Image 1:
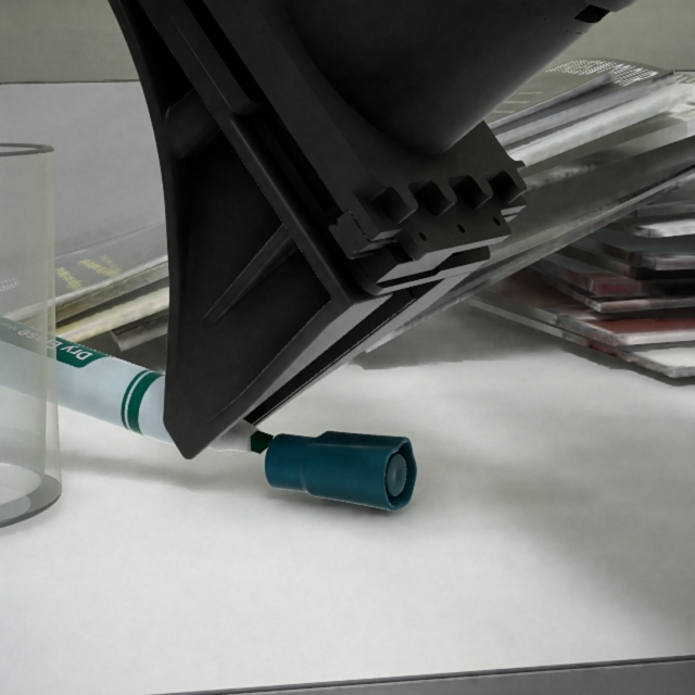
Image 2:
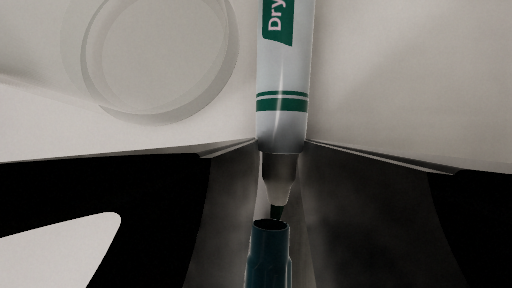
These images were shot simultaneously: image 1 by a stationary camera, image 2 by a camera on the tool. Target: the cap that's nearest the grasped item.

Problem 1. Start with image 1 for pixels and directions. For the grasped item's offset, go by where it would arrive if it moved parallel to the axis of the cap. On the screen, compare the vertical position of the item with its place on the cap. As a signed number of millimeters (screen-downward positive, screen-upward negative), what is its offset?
-4 mm
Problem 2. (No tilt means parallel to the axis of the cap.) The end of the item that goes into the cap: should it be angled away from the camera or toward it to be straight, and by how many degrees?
Toward the camera, 3°
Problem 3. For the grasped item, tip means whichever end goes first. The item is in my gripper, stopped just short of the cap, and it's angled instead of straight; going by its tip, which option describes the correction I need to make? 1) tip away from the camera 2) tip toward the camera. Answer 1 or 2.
2
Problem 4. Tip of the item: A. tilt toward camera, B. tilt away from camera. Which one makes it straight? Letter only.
A
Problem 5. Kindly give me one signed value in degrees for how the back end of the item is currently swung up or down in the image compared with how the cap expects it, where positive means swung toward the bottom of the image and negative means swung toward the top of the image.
-11°
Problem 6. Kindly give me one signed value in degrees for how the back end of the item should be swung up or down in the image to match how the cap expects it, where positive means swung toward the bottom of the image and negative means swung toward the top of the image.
+11°
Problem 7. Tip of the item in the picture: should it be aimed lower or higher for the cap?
higher
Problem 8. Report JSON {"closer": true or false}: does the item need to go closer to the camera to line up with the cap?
{"closer": true}
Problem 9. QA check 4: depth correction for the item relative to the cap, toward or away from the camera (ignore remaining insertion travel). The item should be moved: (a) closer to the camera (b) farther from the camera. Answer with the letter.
a
